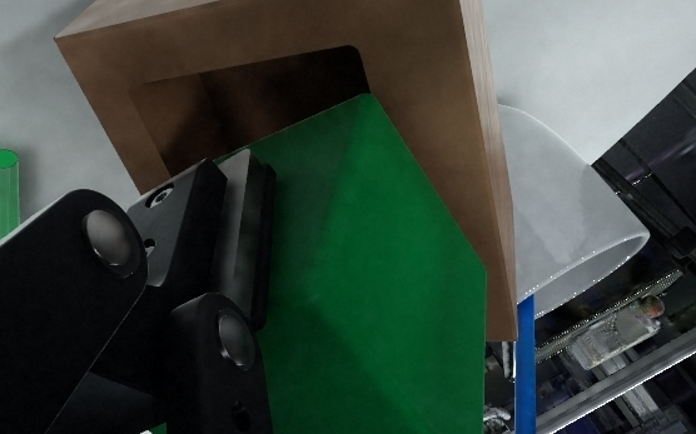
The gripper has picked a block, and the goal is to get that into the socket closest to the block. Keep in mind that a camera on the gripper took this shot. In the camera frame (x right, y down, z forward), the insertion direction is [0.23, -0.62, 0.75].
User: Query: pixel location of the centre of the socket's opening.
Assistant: [273, 169]
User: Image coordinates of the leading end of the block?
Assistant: [330, 220]
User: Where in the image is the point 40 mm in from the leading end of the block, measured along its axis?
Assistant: [284, 377]
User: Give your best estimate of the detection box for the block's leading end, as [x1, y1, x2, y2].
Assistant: [176, 86, 489, 317]
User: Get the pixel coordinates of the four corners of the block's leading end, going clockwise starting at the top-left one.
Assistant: [176, 174], [371, 86], [489, 269], [300, 317]
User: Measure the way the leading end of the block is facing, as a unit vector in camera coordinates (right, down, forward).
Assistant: [0.24, -0.62, 0.75]
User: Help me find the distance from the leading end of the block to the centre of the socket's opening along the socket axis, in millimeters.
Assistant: 5 mm
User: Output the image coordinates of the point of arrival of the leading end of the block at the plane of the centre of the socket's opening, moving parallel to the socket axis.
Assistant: [334, 206]
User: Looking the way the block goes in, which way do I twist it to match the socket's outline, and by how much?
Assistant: Clockwise, 17°
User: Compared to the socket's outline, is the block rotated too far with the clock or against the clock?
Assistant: against
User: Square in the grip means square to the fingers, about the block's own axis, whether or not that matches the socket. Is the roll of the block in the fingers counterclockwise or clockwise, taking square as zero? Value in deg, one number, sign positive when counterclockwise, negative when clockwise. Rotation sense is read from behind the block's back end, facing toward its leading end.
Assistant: +1
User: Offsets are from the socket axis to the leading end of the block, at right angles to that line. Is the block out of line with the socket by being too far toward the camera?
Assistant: No
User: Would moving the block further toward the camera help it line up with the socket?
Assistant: Yes
